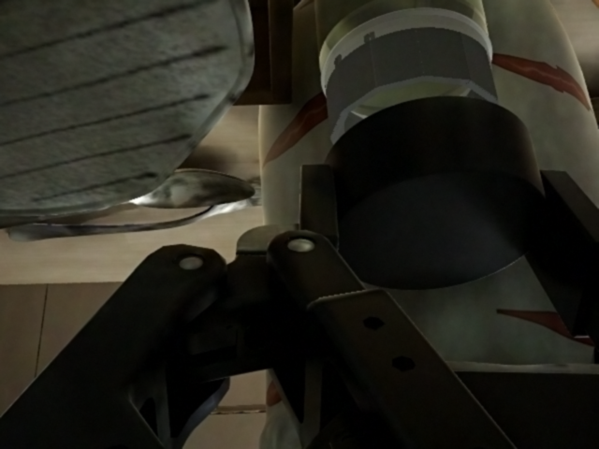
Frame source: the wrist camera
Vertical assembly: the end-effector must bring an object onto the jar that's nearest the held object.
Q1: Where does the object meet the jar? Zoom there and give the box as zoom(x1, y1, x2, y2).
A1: zoom(249, 0, 599, 350)
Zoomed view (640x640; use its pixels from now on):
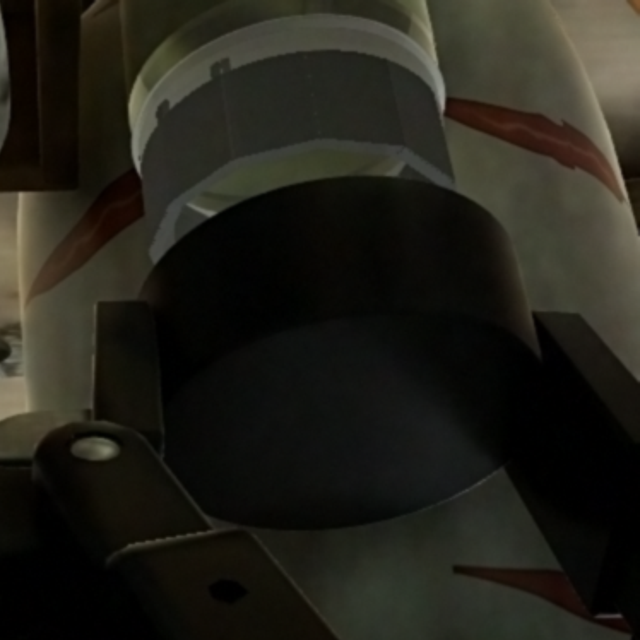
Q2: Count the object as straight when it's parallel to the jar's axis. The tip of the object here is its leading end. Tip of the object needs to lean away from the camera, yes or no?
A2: No
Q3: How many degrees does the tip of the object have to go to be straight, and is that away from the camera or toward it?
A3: 6°, toward the camera
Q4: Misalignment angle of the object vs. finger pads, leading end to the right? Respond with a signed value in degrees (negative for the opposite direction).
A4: -2
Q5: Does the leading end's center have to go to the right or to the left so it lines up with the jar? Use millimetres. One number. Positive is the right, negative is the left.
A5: -0.8
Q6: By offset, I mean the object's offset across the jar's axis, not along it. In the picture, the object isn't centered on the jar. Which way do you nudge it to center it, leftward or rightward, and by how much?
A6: Leftward, 0.8 mm
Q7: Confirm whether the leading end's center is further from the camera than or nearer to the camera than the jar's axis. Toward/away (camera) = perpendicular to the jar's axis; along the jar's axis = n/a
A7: nearer
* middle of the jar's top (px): [305, 242]
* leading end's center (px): [321, 309]
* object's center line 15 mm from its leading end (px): [338, 403]
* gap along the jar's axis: 16.4 mm
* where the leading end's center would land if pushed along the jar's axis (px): [305, 208]
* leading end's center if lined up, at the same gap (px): [320, 340]
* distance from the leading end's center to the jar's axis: 7.9 mm
